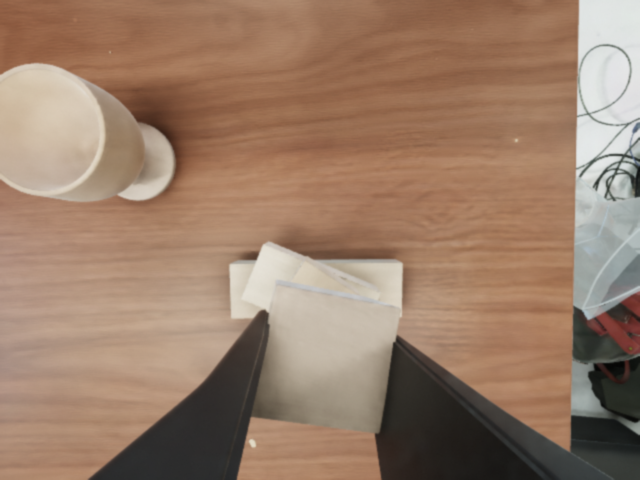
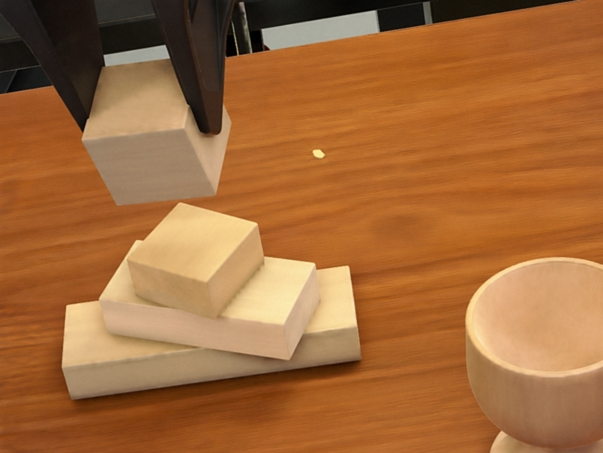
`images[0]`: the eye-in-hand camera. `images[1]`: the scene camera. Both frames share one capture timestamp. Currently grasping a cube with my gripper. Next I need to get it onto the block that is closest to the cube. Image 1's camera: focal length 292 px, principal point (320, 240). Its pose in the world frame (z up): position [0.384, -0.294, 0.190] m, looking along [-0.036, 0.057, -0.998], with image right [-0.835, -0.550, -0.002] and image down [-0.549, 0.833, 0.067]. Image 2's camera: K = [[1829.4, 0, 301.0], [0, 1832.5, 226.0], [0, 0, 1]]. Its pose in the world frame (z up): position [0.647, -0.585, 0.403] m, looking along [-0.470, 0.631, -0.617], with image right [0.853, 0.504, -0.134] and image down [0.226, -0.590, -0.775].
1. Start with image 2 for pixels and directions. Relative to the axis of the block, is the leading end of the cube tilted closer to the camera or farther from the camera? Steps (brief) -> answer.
If it were straight, the cube would be seen about 55° from end-on
It's seen about 48° from end-on
Its tail end leans 55 - 48 = 7° closer to the camera, so its leading end points farther from the camera
Answer: Farther
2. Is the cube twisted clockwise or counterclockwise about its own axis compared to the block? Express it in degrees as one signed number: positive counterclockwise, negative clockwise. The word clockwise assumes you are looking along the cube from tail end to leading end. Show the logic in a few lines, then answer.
Across its leading end, its midline runs from (126, 169) to (224, 159)
Matched to the block, that would run from (133, 155) to (218, 173)
So it's rolled about 21° counterclockwise
Answer: +21
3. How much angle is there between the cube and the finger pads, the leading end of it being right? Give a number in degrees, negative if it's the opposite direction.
0
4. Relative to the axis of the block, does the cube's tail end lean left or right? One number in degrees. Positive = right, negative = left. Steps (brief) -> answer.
Leading end at (175, 164)
20 mm back along its center line: (151, 116)
If it were straight, that would be at (162, 107)
The difference has a component of 12.7 px left
At about 3.6 px/mm, that's 12.7 / 3.6 = 3.5 mm
Its tail end leans asin(3.5 / 20) = 10° that way, so its leading end points right
Answer: -10
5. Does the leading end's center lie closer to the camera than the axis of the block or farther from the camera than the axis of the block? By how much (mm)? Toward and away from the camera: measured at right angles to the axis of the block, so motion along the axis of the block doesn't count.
Closer, 0.6 mm
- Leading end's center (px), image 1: (312, 332)
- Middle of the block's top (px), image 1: (314, 307)
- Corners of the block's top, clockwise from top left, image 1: (304, 259), (362, 297), (323, 354), (266, 317)
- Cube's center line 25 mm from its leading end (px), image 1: (326, 356)
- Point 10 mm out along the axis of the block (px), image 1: (313, 315)
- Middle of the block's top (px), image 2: (192, 240)
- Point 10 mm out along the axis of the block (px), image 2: (186, 213)
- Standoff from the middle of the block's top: 28.5 mm
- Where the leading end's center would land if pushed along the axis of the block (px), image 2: (192, 241)
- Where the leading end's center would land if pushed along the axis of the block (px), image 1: (314, 306)
